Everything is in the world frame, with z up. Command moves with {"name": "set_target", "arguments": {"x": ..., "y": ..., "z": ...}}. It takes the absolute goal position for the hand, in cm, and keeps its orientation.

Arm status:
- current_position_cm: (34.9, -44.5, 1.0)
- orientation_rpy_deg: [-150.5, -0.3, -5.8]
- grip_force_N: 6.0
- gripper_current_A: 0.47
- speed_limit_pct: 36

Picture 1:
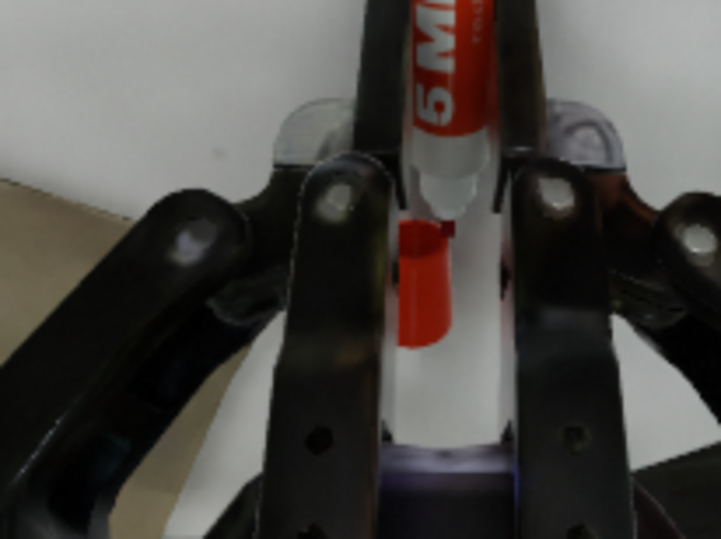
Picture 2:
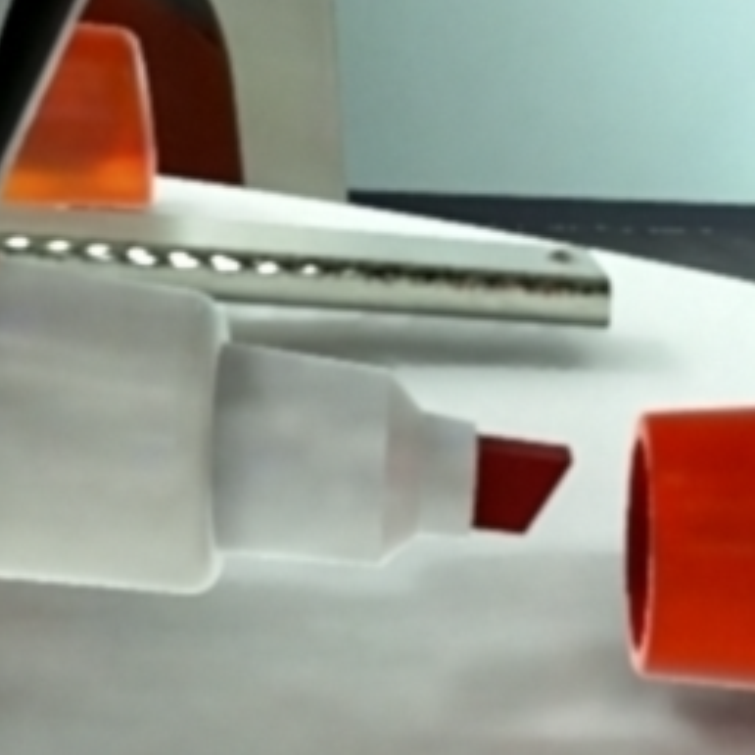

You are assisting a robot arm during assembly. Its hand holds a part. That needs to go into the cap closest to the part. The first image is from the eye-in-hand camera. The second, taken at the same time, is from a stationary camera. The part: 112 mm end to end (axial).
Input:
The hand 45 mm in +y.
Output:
{"name": "set_target", "arguments": {"x": 34.9, "y": -40.0, "z": 1.0}}
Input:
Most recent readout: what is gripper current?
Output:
0.47 A
